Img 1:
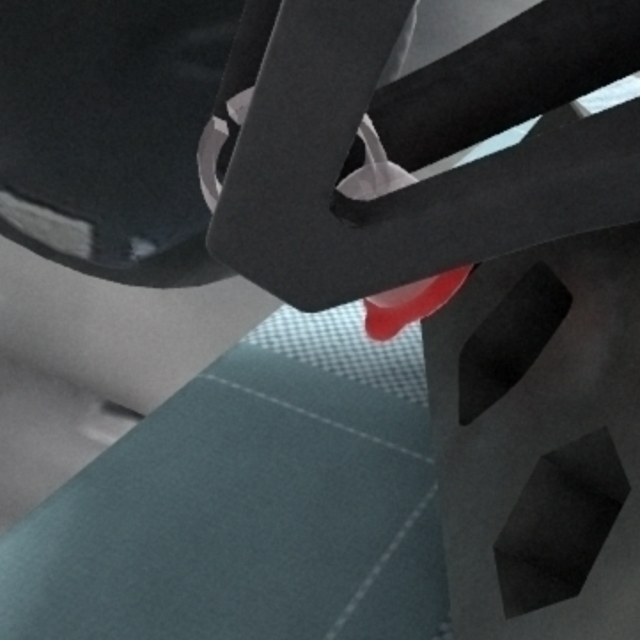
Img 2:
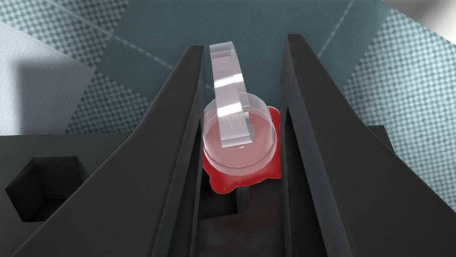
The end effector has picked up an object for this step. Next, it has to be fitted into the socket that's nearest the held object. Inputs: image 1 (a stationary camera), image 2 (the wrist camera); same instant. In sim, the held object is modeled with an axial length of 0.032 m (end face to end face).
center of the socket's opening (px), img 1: [508, 339]
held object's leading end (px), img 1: [429, 263]
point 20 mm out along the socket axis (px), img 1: [380, 256]
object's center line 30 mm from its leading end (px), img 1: [237, 126]
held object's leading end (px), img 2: [242, 149]
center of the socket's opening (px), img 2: [205, 180]
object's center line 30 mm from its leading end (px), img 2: [224, 68]
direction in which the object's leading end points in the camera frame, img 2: [0.14, 0.53, 0.84]
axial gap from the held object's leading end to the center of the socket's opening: 12.4 mm
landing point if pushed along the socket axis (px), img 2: [236, 180]
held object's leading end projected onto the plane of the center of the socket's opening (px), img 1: [502, 311]
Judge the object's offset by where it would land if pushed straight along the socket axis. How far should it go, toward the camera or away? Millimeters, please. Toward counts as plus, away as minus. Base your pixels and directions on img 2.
+1.6 mm
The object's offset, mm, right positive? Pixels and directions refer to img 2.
7.7 mm
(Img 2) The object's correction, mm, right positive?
-7.7 mm
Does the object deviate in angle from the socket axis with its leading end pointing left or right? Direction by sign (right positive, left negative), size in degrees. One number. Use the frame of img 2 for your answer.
12.3
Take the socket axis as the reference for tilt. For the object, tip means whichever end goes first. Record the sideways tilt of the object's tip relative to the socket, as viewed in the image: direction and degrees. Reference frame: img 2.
Right, 12.3°
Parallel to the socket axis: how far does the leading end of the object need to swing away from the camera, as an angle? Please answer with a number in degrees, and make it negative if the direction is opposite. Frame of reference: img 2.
-9.9
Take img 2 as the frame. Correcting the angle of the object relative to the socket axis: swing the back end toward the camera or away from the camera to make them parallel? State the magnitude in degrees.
away, 9.9°
